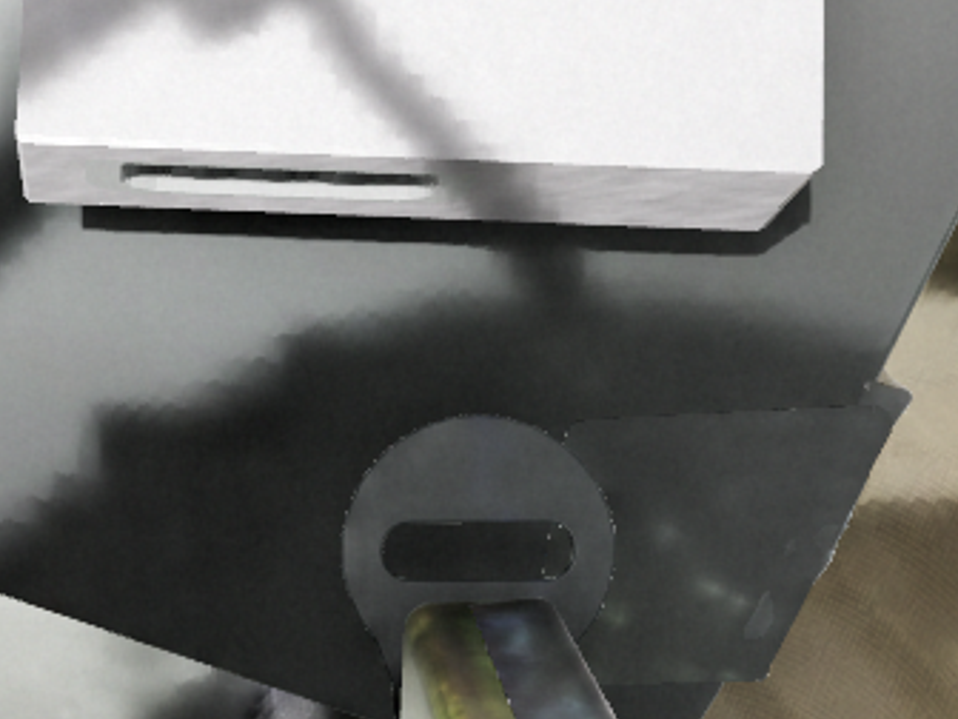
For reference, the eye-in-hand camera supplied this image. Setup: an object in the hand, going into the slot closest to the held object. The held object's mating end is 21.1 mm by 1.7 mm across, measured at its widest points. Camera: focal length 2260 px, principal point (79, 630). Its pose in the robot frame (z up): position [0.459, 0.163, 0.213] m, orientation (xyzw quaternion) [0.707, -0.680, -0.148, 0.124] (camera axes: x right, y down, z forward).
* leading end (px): (477, 413)
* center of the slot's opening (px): (278, 182)
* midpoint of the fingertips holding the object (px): (467, 709)
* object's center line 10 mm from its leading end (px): (477, 542)
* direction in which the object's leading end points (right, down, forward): [0.00, -1.00, 0.00]
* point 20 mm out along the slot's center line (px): (269, 418)
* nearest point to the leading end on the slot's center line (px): (269, 428)
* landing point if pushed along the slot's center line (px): (483, 157)
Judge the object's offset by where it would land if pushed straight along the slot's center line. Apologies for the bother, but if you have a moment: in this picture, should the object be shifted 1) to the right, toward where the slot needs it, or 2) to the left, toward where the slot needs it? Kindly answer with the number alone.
2
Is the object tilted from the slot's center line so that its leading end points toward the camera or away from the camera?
toward
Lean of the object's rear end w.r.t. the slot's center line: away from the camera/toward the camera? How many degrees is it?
8° away
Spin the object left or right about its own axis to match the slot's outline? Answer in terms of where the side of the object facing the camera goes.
right
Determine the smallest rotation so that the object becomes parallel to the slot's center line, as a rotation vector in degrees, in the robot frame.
[-1, 8, -2]
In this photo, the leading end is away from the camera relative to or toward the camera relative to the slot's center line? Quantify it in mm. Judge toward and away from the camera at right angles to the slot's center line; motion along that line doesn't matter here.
7 mm toward
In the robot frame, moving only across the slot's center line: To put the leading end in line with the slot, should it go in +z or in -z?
-z
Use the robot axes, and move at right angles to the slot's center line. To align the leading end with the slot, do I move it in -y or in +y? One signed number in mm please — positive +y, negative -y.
16
